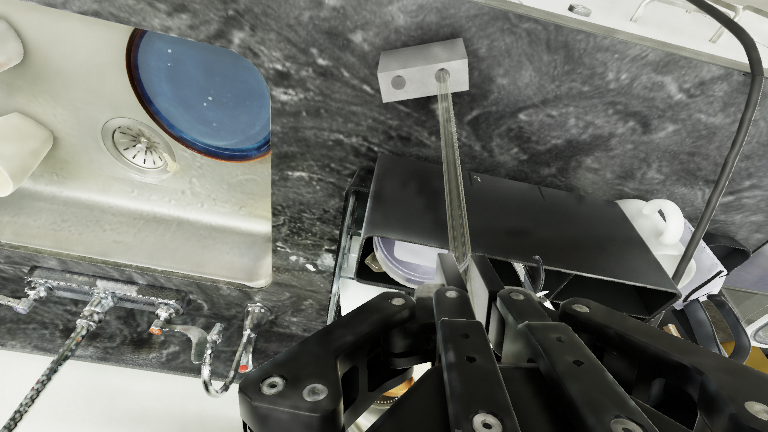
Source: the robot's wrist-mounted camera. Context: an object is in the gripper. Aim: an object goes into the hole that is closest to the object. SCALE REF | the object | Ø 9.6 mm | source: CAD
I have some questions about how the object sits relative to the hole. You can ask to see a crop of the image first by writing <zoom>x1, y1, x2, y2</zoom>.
<zoom>390, 40, 490, 140</zoom>
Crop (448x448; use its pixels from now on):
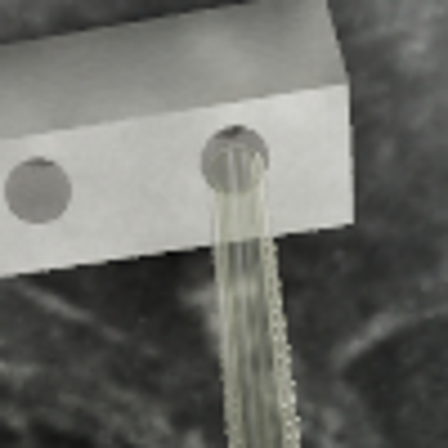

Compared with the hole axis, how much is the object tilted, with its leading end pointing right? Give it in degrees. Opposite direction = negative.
+1

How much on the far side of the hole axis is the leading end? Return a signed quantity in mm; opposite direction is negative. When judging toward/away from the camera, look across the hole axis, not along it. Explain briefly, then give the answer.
Leading end at (235, 171), hole at (234, 160)
Gap along the axis ≈ 15.9 mm
Pushed straight in, it lands at (231, 134)
Its miss has a component of 26.1 px towards the camera
Scale that way ≈ 5.53 px/mm
Offset = 26.1 / 5.53 = 4.7 mm
So: -4.7

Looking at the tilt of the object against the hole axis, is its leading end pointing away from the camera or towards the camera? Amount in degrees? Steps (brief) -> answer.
Leading end at (235, 171)
50 mm back along its center line: (252, 335)
If it were straight, that would be at (253, 309)
The difference has a component of 26.2 px away from the camera
At about 6.15 px/mm, that's 26.2 / 6.15 = 4.3 mm
Its tail end leans asin(4.3 / 50) = 5° that way, so its leading end points towards the camera
So: 5° towards

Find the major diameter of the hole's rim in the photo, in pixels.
72

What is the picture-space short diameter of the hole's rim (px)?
66

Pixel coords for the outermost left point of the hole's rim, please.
(199, 167)

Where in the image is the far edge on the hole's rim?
(238, 193)

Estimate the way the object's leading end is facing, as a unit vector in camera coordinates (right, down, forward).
[0.06, -0.74, 0.67]

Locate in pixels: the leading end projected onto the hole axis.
(239, 197)
